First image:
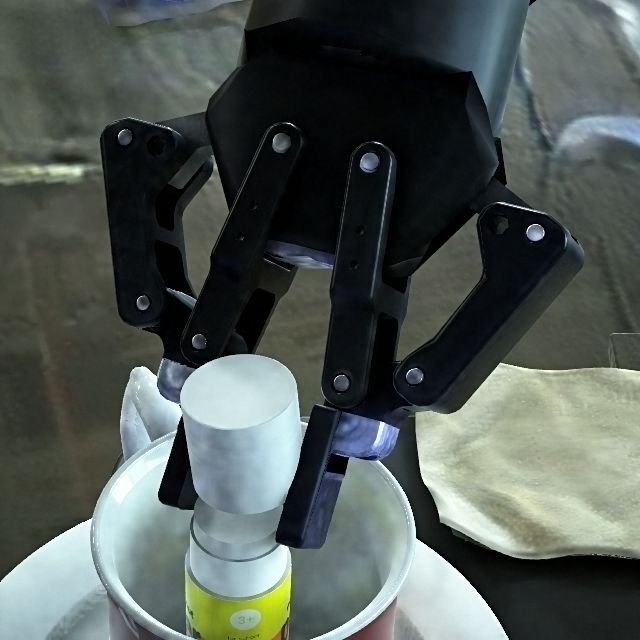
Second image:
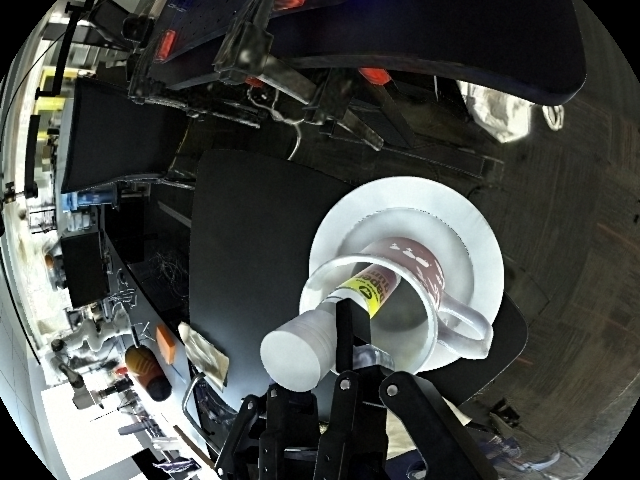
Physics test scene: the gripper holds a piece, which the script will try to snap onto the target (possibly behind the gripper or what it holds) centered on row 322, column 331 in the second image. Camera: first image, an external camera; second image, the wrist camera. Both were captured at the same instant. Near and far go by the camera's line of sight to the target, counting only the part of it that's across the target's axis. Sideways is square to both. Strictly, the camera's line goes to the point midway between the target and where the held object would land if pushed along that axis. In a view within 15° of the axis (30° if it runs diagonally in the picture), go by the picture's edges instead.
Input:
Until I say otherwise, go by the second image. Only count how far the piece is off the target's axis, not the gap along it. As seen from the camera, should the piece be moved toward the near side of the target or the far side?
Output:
near
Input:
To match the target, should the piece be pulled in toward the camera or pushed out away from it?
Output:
Pulled in
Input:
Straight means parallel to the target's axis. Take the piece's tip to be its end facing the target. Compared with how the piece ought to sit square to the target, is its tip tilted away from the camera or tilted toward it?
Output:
Away from the camera
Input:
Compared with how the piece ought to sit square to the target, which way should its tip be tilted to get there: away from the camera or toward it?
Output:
Toward it
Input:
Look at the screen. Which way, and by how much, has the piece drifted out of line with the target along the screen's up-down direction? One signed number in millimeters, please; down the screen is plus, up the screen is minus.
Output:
+1.8 mm
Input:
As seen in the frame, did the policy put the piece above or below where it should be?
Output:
Below
